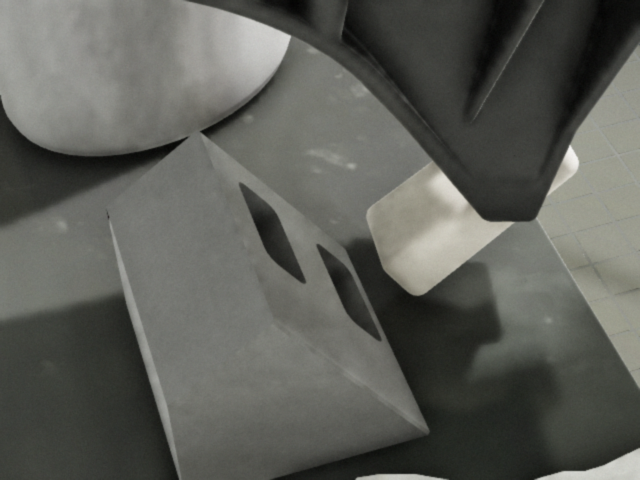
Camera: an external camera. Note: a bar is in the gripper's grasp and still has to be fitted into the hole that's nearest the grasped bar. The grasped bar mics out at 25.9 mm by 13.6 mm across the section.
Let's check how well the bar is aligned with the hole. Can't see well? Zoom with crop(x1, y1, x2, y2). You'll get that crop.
crop(310, 160, 540, 390)
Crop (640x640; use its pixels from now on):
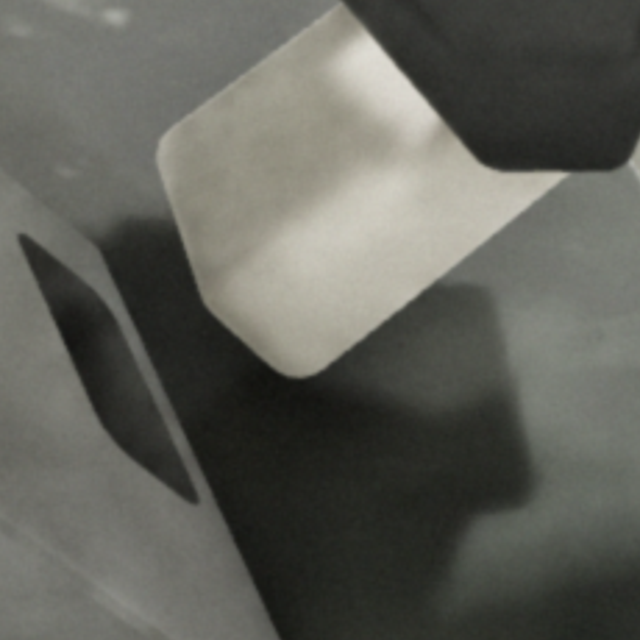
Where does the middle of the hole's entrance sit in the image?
[107, 367]
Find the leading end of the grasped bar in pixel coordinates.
[212, 269]
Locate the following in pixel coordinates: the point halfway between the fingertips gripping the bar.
[498, 63]
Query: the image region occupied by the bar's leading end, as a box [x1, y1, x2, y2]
[139, 146, 290, 398]
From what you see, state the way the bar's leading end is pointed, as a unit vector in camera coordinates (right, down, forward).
[-0.76, 0.60, 0.24]
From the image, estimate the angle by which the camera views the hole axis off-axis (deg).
76
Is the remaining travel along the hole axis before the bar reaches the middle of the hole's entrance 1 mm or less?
No
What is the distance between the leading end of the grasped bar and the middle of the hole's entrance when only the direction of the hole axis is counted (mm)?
11.5
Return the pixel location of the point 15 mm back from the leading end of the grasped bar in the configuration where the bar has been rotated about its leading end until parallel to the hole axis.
[355, 157]
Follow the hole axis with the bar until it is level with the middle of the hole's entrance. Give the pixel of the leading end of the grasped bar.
[105, 353]
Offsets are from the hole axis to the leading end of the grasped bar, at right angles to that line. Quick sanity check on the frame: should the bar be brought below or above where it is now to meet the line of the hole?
Below
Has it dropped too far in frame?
No
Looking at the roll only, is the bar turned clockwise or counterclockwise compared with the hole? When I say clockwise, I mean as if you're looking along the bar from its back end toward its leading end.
Clockwise
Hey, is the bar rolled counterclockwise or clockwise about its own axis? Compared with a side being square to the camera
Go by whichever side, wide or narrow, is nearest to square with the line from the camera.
Counterclockwise
